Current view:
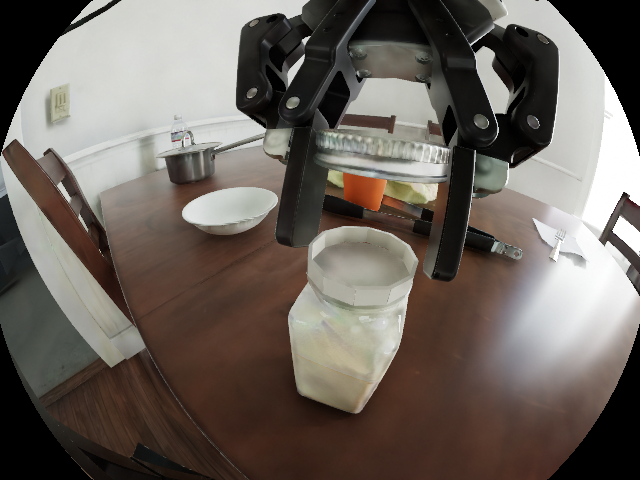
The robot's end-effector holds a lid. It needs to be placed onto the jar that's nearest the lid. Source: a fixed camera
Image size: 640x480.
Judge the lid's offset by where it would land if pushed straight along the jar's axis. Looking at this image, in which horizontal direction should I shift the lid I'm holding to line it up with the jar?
To the left.

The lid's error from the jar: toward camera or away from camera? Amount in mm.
Away from camera, 9.4 mm.

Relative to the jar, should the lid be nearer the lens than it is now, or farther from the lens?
Nearer

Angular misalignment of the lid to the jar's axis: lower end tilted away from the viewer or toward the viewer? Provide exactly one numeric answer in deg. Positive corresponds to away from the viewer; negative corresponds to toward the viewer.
-1

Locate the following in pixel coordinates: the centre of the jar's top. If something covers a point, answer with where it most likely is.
(363, 251)

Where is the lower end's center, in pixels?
(381, 164)

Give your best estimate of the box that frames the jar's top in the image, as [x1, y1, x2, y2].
[307, 226, 418, 289]

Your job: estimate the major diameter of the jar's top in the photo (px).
111 px

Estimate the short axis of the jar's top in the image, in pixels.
62 px

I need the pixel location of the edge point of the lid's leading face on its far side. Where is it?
(381, 155)

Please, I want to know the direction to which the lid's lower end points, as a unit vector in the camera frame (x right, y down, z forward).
[-0.04, 0.86, 0.50]

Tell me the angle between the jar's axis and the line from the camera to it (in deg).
57°

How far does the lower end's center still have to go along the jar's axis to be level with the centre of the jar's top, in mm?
28.1 mm

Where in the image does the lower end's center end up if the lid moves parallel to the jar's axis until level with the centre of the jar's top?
(371, 239)

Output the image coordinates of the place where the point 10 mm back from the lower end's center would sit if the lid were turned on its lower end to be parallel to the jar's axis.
(384, 134)

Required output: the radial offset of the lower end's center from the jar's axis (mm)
9.6 mm
